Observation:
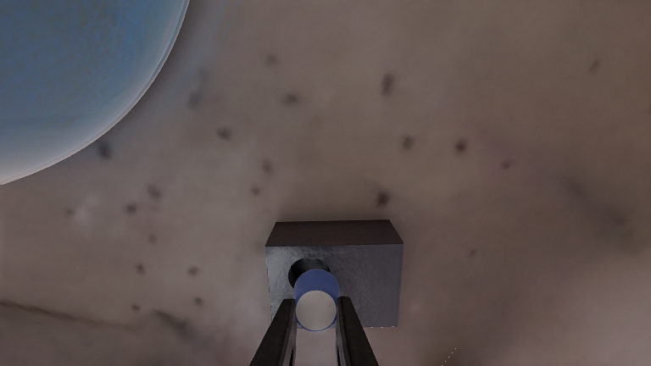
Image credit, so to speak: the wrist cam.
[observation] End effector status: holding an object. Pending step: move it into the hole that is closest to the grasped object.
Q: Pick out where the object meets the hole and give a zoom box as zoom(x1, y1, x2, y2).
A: zoom(260, 230, 380, 350)
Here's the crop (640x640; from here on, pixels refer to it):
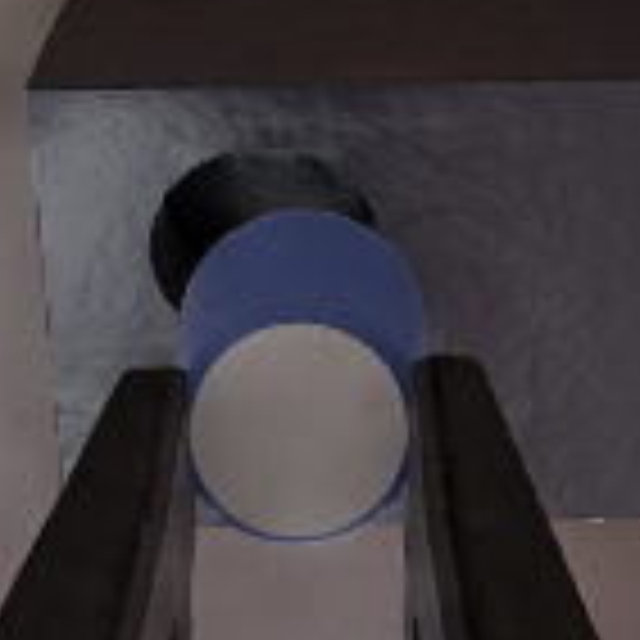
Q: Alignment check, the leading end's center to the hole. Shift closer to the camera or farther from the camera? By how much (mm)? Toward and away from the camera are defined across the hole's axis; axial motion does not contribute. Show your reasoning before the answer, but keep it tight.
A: Leading end at [302, 328], hole at [264, 249]
Gap along the axis ≈ 13.3 mm
Pushed straight in, it lands at [306, 230]
Its miss has a component of 22.3 px closer to the camera
Scale that way ≈ 9.6 px/mm
Offset = 22.3 / 9.6 = 2.3 mm
=> Farther, 2.3 mm
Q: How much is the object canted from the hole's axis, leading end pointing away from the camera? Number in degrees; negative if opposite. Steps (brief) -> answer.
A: Leading end at [302, 328]
10 mm back along its center line: [300, 390]
If it were straight, that would be at [298, 420]
The difference has a component of 27.0 px closer to the camera
At about 11.45 px/mm, that's 27.0 / 11.45 = 2.4 mm
Its tail end leans asin(2.4 / 10) = 14° that way, so its leading end points farther from the camera
=> 14
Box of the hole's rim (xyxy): [148, 147, 380, 348]
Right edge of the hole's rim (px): [380, 256]
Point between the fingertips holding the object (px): [300, 410]
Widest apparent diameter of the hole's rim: 232 px
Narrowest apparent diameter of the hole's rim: 200 px
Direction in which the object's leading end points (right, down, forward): [-0.02, -0.02, 1.00]
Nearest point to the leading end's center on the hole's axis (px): [255, 350]
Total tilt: 14°
